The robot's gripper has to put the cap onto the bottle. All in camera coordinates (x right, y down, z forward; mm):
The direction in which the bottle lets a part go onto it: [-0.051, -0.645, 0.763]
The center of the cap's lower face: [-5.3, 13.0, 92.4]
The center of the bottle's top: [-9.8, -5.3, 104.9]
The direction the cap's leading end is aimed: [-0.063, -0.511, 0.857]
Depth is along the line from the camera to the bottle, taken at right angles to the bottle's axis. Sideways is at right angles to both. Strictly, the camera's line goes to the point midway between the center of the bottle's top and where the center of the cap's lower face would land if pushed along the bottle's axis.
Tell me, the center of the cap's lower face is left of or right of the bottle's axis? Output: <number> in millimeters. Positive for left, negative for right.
-3.8

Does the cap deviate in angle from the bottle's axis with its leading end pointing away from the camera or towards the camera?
away

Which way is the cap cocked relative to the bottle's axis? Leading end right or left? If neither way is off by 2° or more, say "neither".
neither

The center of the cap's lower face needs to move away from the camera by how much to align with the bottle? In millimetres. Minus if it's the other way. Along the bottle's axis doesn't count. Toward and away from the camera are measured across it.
-5.7
